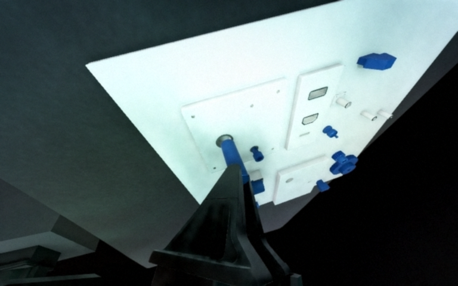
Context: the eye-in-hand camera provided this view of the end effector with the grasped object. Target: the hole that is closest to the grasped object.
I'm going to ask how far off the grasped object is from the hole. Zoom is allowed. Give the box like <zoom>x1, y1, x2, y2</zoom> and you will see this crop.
<zoom>170, 80, 270, 180</zoom>
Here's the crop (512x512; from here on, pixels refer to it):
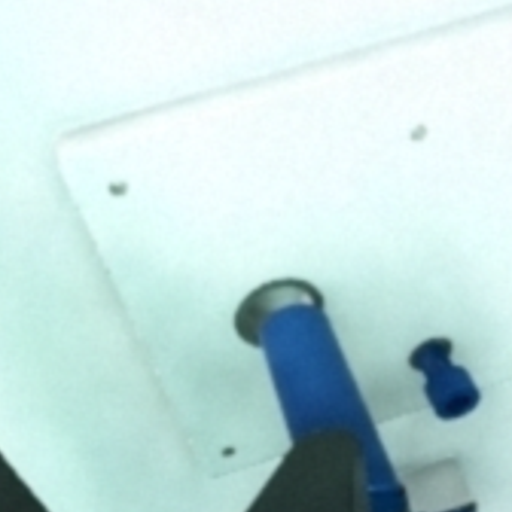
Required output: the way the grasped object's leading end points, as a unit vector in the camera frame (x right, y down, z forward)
[-0.25, -0.65, 0.72]
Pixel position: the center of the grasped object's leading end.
[294, 329]
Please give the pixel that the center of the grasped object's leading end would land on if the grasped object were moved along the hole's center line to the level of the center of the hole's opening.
[280, 295]
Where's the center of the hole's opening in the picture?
[279, 315]
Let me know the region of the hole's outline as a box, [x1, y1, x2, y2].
[244, 287, 314, 341]
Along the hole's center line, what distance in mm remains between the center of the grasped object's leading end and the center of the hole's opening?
12 mm
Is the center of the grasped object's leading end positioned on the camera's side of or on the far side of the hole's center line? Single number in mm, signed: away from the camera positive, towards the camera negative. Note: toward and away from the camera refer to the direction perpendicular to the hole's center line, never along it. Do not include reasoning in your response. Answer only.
-6
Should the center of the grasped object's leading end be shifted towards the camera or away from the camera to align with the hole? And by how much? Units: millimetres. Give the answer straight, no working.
Away, 6 mm
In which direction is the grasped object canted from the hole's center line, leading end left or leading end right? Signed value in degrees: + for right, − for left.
1
